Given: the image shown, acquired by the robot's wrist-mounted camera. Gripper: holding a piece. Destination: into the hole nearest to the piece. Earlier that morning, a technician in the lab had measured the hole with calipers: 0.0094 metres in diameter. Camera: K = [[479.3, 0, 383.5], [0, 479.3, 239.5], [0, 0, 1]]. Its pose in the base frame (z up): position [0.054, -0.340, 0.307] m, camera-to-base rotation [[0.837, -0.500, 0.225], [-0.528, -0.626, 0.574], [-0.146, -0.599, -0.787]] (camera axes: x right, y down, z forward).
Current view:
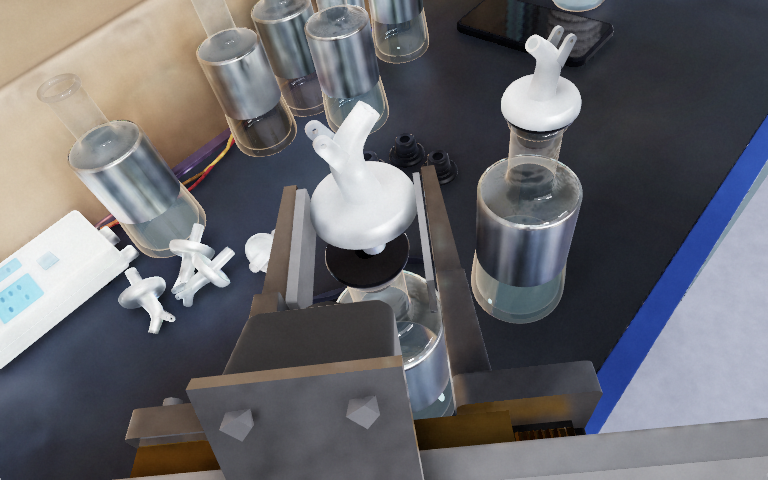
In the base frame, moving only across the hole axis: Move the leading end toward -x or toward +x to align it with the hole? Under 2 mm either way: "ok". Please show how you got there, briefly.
Move to the right ≈ -3.0 mm, along [0.95, -0.32, 0.00]
Move away from the viewer ≈ 9.9 mm, along [0.32, 0.95, 0.00]
x: -3.0 × 0.95 + 9.9 × 0.32 = 0.3 mm
Answer: ok
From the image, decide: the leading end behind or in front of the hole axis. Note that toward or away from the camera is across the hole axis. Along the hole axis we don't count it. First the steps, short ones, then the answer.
Leading end at (374, 246), hole at (366, 249)
Gap along the axis ≈ 13.1 mm
Pushed straight in, it lands at (379, 266)
Its miss has a component of 20.8 px toward the viewer
Scale that way ≈ 2.11 px/mm
Offset = 20.8 / 2.11 = 9.9 mm
Answer: In front
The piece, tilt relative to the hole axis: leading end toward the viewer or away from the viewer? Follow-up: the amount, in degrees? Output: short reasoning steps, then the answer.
Leading end at (374, 246)
50 mm back along its center line: (344, 129)
If it were straight, that would be at (344, 137)
The difference has a component of 7.9 px away from the viewer
At about 2.35 px/mm, that's 7.9 / 2.35 = 3.4 mm
Its back end leans asin(3.4 / 50) = 4° that way, so its leading end points toward the viewer
Answer: Toward, 4°
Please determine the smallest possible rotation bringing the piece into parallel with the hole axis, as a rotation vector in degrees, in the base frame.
[3, -2, 0]
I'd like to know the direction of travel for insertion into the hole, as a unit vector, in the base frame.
[0.00, 0.00, -1.00]
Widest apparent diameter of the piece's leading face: 24 px
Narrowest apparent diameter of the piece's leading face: 18 px
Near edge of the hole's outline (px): (369, 258)
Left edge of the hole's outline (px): (354, 252)
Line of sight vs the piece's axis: 42°
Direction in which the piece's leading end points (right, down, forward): [0.15, 0.65, 0.74]
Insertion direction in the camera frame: [0.15, 0.60, 0.79]
